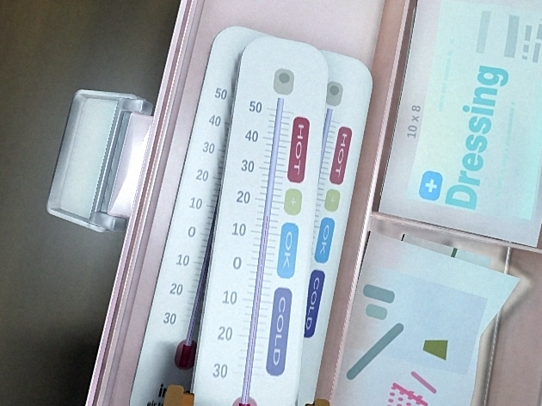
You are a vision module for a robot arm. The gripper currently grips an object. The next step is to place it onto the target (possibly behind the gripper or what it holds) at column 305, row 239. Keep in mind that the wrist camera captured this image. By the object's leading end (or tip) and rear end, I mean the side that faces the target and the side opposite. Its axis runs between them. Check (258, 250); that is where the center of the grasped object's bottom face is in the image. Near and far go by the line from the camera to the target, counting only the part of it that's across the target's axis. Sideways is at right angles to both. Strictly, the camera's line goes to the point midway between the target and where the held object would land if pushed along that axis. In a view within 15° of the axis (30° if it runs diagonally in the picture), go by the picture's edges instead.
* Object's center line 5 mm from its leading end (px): (261, 251)
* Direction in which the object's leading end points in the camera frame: [-0.14, 0.20, 0.97]
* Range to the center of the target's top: 15.6 cm
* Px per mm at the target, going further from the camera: 2.6
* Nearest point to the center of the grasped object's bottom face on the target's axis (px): (318, 245)
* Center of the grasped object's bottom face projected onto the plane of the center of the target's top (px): (250, 244)
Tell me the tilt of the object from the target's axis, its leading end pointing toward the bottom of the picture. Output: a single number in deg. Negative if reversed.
+6.3
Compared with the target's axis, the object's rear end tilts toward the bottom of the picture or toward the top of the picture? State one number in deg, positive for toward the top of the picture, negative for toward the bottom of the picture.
+6.3
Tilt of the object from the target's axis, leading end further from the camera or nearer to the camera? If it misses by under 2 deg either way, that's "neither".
Further
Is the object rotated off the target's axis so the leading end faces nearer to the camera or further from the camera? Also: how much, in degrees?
Further, 7.2 deg
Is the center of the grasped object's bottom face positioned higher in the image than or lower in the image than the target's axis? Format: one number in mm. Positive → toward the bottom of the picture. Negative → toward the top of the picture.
+11.3
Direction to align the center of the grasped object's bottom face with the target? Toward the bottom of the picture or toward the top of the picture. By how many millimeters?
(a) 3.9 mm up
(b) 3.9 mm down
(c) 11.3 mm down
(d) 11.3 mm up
d
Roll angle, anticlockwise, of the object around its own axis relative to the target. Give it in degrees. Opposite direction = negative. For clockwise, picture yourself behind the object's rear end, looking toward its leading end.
+3.0
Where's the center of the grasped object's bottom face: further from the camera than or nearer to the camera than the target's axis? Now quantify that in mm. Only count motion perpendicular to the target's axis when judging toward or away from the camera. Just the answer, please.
Nearer, 17.3 mm
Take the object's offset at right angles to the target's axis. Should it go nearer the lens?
No
